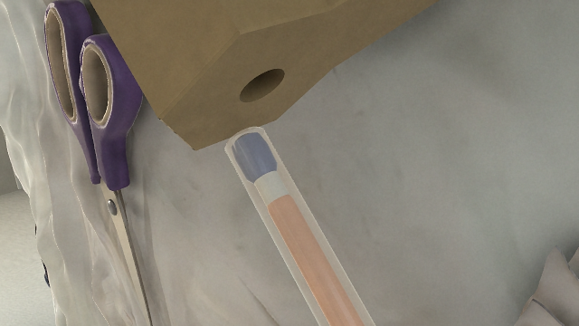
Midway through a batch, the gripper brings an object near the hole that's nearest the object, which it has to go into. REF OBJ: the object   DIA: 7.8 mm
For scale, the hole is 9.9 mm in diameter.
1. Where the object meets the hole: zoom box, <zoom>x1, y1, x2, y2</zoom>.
<zoom>60, 0, 350, 290</zoom>
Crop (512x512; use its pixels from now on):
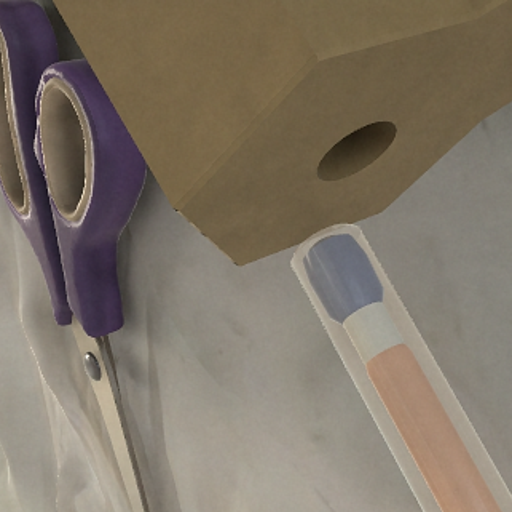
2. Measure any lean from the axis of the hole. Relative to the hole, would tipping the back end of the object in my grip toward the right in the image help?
Yes
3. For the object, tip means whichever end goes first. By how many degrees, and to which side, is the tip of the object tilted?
3° to the right
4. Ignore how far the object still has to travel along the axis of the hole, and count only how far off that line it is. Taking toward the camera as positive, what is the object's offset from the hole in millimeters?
5 mm
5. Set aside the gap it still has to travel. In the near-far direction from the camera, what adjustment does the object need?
Move it farther from the camera.
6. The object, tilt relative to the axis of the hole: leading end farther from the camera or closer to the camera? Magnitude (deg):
1° farther
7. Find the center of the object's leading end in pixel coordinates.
(323, 242)
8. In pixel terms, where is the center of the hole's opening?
(357, 151)
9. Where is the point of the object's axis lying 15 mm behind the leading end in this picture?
(395, 372)
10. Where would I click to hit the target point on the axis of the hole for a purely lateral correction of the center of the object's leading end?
(397, 213)
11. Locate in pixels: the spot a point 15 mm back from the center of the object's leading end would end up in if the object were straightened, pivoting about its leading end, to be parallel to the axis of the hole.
(402, 368)
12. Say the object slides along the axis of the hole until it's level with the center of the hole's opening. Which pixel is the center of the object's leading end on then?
(282, 176)
